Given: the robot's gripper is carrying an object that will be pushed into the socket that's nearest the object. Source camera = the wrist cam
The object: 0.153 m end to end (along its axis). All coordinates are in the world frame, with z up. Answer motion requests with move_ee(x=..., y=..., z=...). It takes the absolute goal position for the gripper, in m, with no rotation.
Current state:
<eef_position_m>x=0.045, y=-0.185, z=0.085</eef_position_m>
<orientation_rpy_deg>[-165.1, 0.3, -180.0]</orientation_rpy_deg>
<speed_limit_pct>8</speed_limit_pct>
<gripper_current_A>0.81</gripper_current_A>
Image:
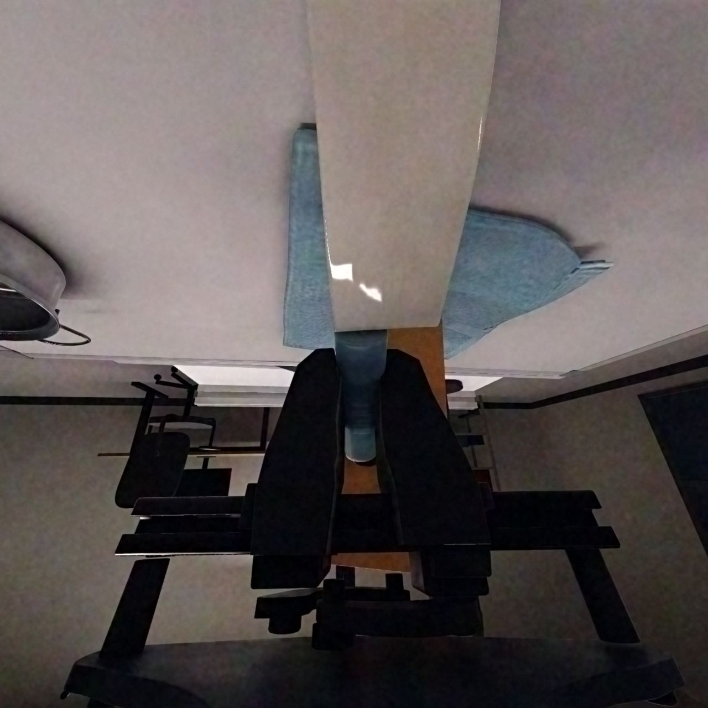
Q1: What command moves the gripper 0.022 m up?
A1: move_ee(x=0.045, y=-0.185, z=0.107)
